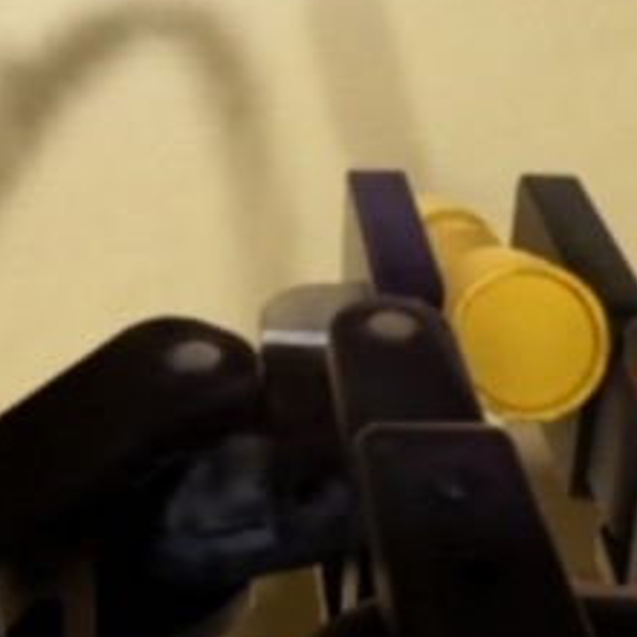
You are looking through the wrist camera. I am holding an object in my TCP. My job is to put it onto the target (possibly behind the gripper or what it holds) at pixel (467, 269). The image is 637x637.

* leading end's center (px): [496, 318]
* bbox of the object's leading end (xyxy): [423, 246, 569, 391]
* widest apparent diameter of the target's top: 86 px
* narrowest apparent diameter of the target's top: 84 px
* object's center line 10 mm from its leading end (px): [517, 333]
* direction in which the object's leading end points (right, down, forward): [0.04, 0.02, 1.00]
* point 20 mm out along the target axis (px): [498, 288]
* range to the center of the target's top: 18.7 cm
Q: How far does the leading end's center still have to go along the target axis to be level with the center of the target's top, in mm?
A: Can't tell exactly from nearly end-on: about 32 to 51 mm. A look from the side would settle it.
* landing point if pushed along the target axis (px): [435, 274]
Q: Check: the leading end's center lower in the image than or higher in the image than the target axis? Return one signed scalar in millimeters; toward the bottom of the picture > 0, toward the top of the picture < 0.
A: 0.6
